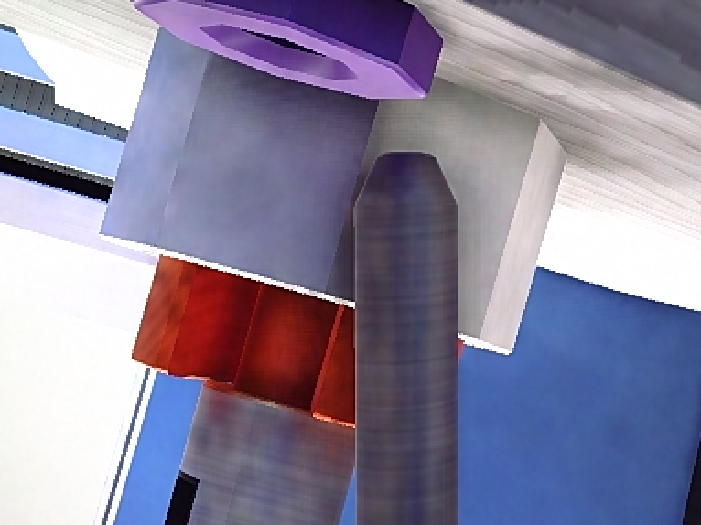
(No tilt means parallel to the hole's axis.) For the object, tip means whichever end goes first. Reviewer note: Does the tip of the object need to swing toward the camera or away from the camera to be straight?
The tip needs to swing 3° away from the camera.

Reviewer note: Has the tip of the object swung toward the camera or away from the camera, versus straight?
The tip has swung 3° toward the camera.

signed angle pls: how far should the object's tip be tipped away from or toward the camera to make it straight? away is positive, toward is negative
+3°

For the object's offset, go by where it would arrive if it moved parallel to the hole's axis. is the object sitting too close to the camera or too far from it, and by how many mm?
too far from the camera, 4 mm

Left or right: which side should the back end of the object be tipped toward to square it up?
Left

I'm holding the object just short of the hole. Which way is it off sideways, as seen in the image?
Right.
